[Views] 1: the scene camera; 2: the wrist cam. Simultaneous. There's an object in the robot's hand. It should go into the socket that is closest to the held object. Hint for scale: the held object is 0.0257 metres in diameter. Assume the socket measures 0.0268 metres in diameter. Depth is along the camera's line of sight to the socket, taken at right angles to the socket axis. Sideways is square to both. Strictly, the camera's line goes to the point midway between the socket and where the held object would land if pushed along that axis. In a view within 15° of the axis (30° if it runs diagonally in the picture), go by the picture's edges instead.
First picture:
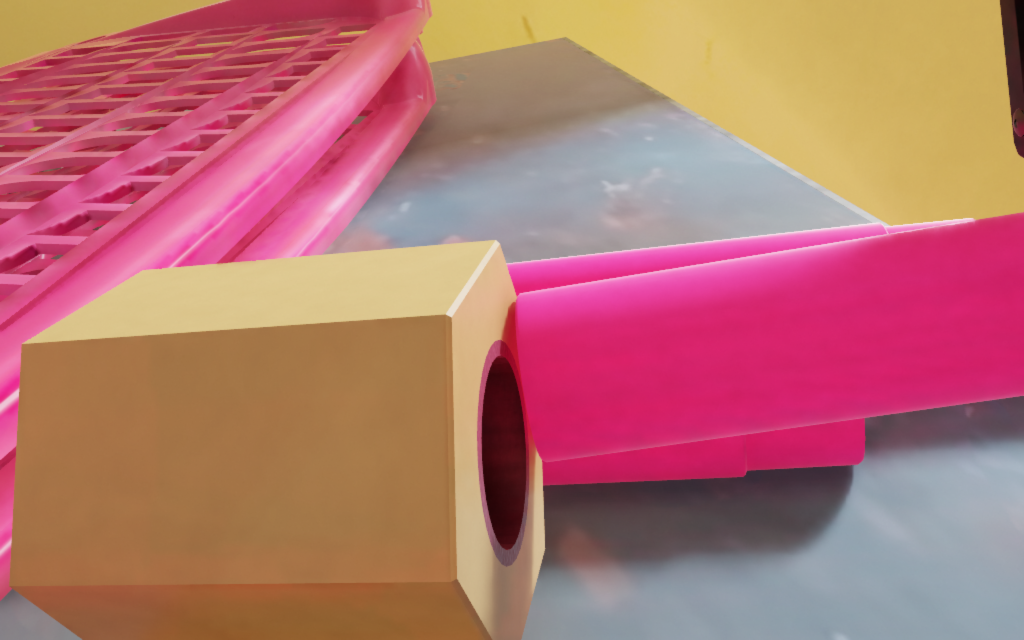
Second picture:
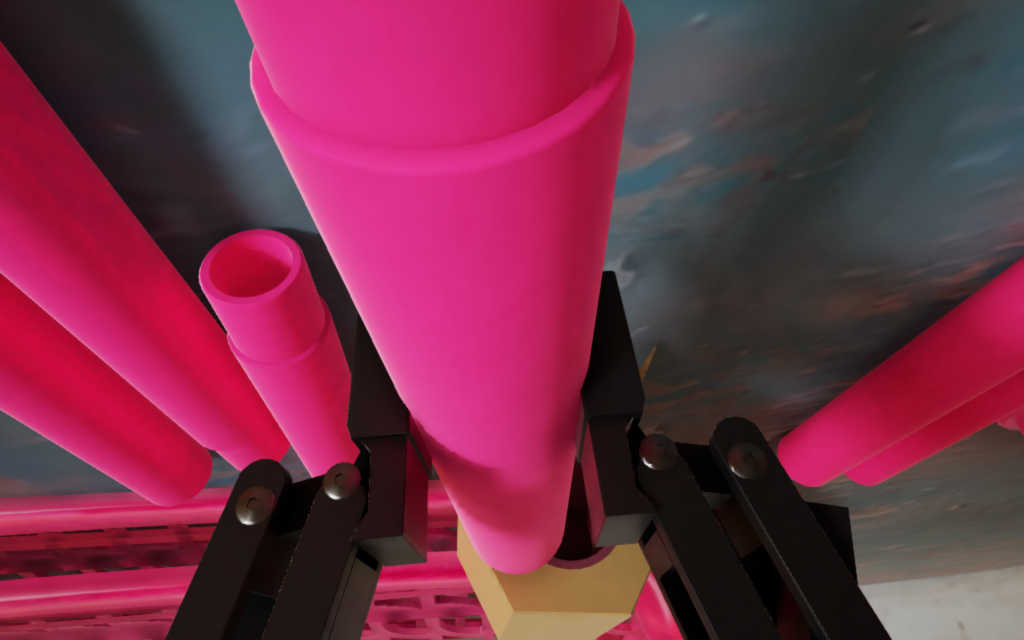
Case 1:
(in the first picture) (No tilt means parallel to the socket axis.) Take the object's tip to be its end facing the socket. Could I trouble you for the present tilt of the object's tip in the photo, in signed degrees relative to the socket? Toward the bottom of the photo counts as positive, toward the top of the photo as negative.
+6°
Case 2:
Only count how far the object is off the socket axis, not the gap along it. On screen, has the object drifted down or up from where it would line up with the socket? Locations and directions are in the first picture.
Up
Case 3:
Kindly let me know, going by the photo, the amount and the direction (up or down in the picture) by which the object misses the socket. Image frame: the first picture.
Up, 10.5 mm
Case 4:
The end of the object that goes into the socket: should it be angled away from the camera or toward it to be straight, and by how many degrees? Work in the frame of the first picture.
Away from the camera, 5°
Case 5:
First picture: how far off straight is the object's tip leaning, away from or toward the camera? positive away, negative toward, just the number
-5°
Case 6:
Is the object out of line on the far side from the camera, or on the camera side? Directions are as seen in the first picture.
On the far side from the camera, 11.1 mm.
